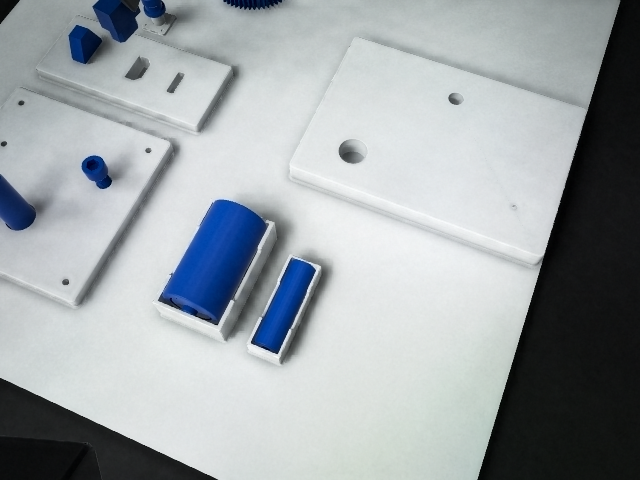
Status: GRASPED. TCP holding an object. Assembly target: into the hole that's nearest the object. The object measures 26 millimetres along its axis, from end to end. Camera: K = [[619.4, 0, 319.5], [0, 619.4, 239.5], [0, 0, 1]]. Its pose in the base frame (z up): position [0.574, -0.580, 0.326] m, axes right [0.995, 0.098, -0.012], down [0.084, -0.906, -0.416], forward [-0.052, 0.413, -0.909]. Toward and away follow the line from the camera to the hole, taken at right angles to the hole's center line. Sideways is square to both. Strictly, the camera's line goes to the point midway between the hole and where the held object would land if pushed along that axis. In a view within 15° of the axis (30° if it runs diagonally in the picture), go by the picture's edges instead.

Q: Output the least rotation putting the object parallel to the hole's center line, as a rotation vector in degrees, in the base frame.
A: [-1, 0, 0]

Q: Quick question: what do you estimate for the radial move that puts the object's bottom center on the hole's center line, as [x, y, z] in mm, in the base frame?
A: [-0.5, -2.4, 0.0]

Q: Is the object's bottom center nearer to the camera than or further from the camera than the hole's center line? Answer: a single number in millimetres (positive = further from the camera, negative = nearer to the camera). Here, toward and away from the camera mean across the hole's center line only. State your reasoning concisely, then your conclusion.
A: Bottom at (126, 32), hole at (138, 68)
Gap along the axis ≈ 29.7 mm
Pushed straight in, it lands at (140, 65)
Its miss has a component of 2.2 px further from the camera
Scale that way ≈ 1.22 px/mm
Offset = 2.2 / 1.22 = 1.8 mm
Final answer: 1.8

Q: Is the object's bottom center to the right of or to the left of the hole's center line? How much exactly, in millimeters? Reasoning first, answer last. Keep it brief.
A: Bottom at (126, 32), hole at (138, 68)
Gap along the axis ≈ 29.7 mm
Pushed straight in, it lands at (140, 65)
Its miss has a component of 2.6 px to the right
Scale that way ≈ 1.59 px/mm
Offset = 2.6 / 1.59 = 1.6 mm
Final answer: Right, 1.6 mm

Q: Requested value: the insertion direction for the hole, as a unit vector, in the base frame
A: [0.00, 0.00, -1.00]

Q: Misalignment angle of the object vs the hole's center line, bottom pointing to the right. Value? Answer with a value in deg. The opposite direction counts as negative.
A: 0
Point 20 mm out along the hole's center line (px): (129, 46)
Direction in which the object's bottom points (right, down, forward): [0.01, 0.40, 0.91]
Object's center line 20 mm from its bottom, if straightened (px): (116, 6)
